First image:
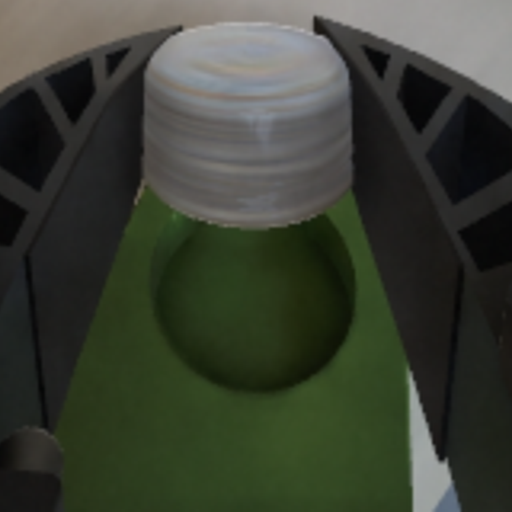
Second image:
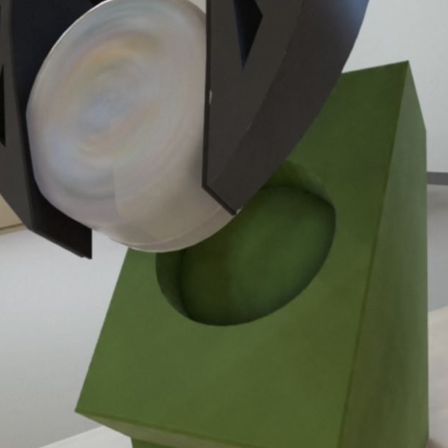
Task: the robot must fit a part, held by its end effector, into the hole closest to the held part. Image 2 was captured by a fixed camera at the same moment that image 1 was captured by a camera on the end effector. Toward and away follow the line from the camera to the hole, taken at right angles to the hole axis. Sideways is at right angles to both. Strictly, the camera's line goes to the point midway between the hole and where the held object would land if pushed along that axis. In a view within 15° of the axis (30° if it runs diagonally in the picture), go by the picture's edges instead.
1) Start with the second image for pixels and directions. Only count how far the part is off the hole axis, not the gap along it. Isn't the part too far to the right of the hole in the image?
Yes
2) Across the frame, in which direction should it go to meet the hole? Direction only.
left
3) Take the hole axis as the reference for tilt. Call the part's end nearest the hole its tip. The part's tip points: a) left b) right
b
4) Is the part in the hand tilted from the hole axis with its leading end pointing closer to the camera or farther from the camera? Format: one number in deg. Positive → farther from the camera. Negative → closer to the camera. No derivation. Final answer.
+15
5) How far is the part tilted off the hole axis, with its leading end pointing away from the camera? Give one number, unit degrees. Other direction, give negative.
+15
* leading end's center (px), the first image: x=247, y=156
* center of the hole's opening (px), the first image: x=251, y=268
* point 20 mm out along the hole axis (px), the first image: x=250, y=202
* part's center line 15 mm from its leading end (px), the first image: x=246, y=81
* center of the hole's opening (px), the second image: x=238, y=237
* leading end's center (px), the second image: x=170, y=147
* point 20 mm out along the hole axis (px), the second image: x=199, y=189
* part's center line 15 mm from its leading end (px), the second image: x=128, y=115
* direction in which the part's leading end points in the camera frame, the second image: [0.53, 0.14, 0.84]
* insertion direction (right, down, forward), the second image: [0.53, 0.42, 0.74]
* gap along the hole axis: 33.3 mm
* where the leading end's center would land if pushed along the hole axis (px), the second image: x=239, y=235
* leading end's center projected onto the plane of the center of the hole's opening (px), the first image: x=249, y=270
